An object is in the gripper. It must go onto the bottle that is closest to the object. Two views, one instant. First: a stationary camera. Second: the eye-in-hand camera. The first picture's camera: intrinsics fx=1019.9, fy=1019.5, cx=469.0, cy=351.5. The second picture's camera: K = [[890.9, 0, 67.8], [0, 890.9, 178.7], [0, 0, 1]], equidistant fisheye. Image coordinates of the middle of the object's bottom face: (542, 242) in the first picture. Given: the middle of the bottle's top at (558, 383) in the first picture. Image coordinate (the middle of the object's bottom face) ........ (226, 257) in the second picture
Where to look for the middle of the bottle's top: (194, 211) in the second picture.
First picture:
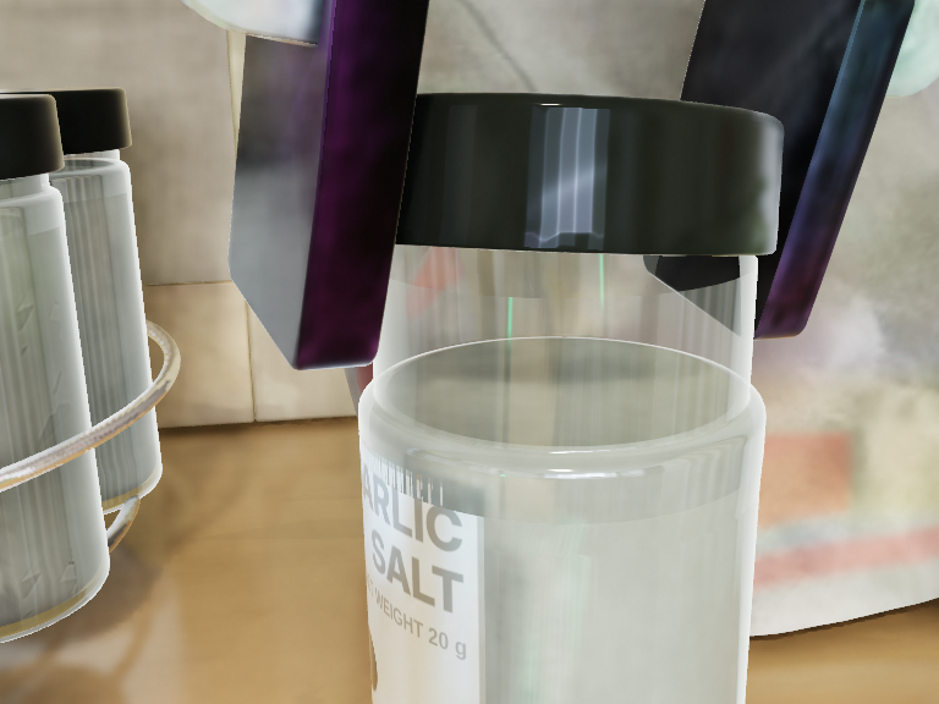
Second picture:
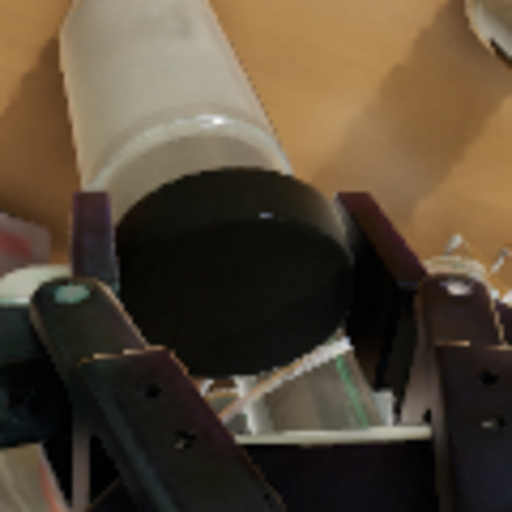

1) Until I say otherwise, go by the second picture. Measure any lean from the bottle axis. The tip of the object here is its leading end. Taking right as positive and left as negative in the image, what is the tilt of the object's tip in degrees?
8°
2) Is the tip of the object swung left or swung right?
It's swung right.
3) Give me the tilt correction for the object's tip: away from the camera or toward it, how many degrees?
Away from the camera, 3°
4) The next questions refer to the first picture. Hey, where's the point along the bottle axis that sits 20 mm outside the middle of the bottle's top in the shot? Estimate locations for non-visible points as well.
(560, 196)
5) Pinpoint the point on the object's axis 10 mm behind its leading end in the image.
(546, 141)
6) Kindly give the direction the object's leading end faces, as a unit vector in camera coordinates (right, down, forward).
[-0.04, 0.99, 0.14]
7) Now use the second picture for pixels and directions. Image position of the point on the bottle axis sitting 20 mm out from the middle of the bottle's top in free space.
(215, 278)
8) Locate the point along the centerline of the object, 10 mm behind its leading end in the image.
(232, 298)
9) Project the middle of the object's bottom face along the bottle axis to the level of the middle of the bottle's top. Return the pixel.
(209, 206)
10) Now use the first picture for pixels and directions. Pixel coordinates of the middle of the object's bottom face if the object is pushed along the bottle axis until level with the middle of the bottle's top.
(541, 390)
